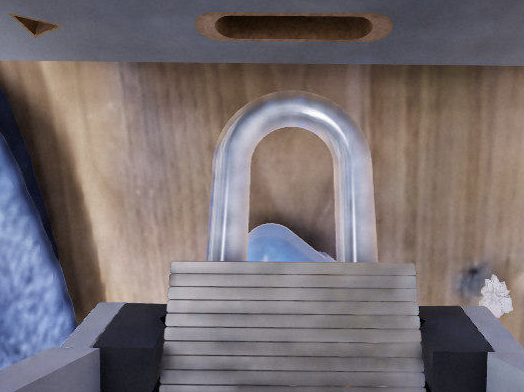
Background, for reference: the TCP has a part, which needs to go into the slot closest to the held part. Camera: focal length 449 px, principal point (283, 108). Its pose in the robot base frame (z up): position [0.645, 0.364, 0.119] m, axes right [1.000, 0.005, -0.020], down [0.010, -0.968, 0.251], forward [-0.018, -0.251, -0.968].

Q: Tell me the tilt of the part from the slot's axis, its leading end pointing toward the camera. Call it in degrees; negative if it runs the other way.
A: -1

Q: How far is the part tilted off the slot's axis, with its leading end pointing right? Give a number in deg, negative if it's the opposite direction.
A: 0

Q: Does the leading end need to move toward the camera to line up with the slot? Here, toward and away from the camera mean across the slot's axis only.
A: yes

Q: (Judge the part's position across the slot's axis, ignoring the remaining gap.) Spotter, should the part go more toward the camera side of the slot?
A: Yes

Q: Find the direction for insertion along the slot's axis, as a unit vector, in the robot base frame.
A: [0.00, 0.83, -0.56]
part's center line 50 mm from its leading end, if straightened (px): (289, 341)
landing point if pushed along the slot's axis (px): (292, 34)
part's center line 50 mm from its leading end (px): (291, 342)
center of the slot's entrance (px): (293, 28)

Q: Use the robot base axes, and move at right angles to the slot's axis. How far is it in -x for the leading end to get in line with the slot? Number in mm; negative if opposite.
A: -0.2

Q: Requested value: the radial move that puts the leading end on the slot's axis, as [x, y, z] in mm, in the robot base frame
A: [0.2, 1.6, 2.4]
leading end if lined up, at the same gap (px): (292, 86)
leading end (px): (292, 91)
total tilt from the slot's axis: 1°
